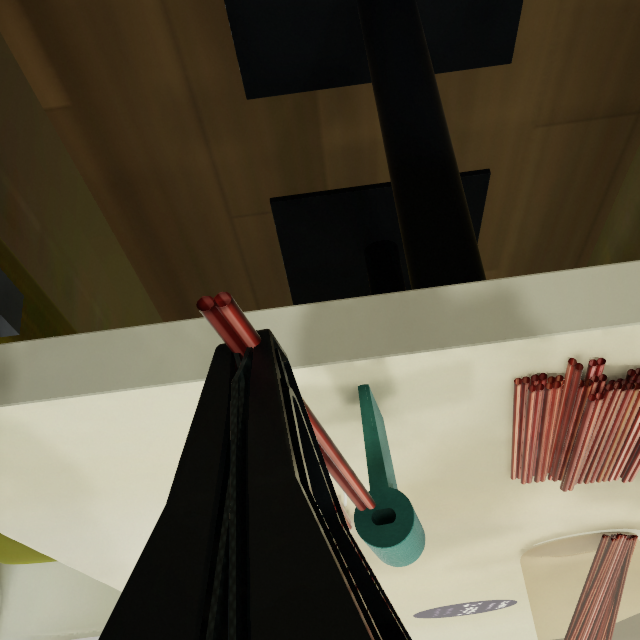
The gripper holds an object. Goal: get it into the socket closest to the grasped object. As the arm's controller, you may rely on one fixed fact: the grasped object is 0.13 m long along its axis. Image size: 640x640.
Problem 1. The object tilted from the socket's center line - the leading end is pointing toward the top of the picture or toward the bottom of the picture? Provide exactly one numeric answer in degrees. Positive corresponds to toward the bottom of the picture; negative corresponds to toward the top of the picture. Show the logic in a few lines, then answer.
Leading end at (366, 505)
50 mm back along its center line: (329, 456)
If it were straight, that would be at (333, 458)
The difference has a component of 2.7 px toward the top of the picture
At about 3.89 px/mm, that's 2.7 / 3.89 = 0.7 mm
Its back end leans asin(0.7 / 50) = 1° that way, so its leading end points toward the bottom of the picture
So: 1
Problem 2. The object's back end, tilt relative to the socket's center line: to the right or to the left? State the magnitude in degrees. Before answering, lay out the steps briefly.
Leading end at (366, 505)
50 mm back along its center line: (329, 456)
If it were straight, that would be at (333, 458)
The difference has a component of 3.7 px to the left
At about 3.92 px/mm, that's 3.7 / 3.92 = 0.9 mm
Its back end leans asin(0.9 / 50) = 1° that way, so its leading end points to the right
So: Left, 1°
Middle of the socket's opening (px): (383, 516)
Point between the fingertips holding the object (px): (261, 360)
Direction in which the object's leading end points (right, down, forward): [0.24, 0.46, 0.85]
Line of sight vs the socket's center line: 15°
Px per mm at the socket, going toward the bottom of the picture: 3.1
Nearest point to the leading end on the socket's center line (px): (376, 506)
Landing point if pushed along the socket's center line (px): (373, 515)
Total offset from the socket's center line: 3.2 mm
